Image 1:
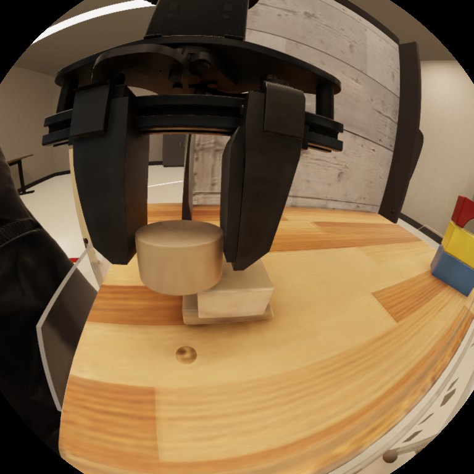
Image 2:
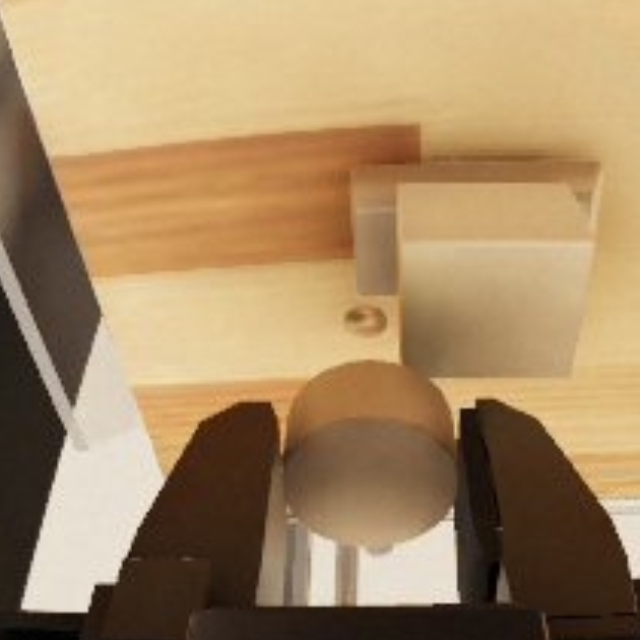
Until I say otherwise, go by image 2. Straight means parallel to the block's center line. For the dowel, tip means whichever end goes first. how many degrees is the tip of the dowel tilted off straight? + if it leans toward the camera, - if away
-10°
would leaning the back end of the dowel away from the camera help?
yes
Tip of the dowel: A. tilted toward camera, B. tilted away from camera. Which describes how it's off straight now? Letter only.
B
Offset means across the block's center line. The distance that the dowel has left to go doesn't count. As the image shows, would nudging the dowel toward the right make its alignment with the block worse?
No
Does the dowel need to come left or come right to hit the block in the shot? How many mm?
Right, 20.7 mm
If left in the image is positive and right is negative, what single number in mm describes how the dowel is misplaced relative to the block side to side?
+20.7 mm
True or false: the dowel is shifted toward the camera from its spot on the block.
False
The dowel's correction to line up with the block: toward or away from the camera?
Toward
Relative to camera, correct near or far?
Near
